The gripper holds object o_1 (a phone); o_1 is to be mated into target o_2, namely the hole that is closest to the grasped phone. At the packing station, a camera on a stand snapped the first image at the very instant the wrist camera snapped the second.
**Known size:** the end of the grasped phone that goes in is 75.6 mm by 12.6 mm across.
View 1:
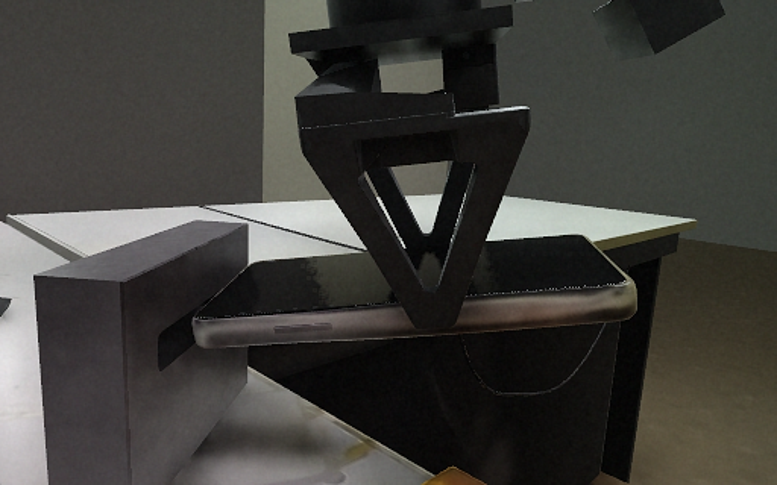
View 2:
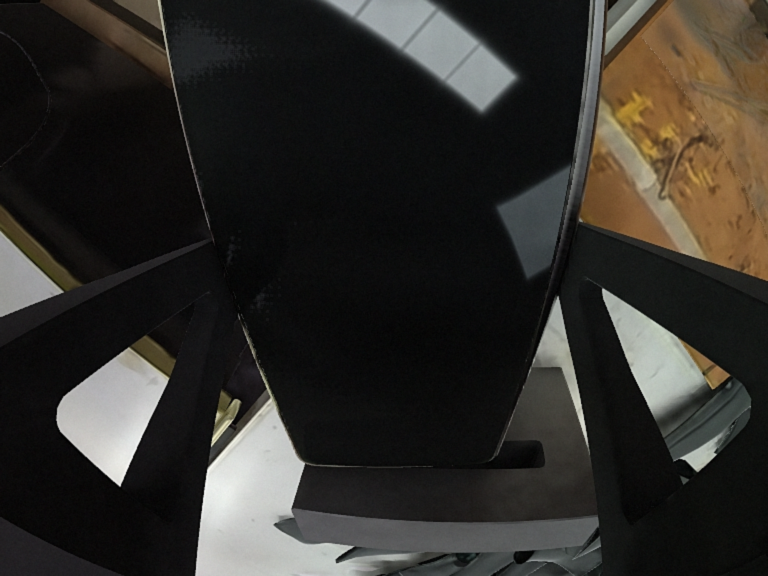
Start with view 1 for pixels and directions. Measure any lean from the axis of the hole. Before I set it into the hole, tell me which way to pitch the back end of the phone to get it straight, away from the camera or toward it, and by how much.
Away from the camera by 3.7°
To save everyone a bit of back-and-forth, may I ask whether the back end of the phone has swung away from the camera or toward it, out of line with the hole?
Toward
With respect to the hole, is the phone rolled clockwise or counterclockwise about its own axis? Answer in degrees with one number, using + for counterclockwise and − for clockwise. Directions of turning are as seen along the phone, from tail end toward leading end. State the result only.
5.0
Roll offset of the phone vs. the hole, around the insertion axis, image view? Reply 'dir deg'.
ccw 5.0
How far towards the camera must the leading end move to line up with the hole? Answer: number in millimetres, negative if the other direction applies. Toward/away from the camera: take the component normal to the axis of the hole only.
17.5
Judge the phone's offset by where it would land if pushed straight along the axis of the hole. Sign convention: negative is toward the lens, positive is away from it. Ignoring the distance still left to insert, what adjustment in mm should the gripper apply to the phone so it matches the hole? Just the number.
-17.5
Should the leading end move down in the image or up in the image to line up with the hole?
down
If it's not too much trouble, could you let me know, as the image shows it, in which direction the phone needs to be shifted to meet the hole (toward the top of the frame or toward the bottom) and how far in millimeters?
Toward the bottom of the frame, 8.4 mm
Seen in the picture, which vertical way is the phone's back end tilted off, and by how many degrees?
Up, 8.3°
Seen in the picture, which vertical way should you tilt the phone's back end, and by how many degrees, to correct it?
Down, 8.3°
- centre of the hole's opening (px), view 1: (204, 318)
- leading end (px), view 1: (224, 299)
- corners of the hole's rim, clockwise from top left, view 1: (157, 334), (237, 278), (237, 306), (158, 374)
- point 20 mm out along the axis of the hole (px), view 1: (252, 322)
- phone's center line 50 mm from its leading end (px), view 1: (335, 290)
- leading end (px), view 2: (398, 455)
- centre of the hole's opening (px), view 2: (448, 454)
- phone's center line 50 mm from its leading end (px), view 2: (396, 376)
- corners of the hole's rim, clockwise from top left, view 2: (353, 435), (541, 439), (546, 467), (347, 462)
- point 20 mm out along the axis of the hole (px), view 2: (452, 421)
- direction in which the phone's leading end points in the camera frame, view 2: [0.04, 0.78, 0.63]
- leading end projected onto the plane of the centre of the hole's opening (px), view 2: (398, 456)
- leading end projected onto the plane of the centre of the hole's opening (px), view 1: (222, 299)
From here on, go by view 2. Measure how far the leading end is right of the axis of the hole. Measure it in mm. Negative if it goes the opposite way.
-19.3
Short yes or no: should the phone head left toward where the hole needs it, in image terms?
No
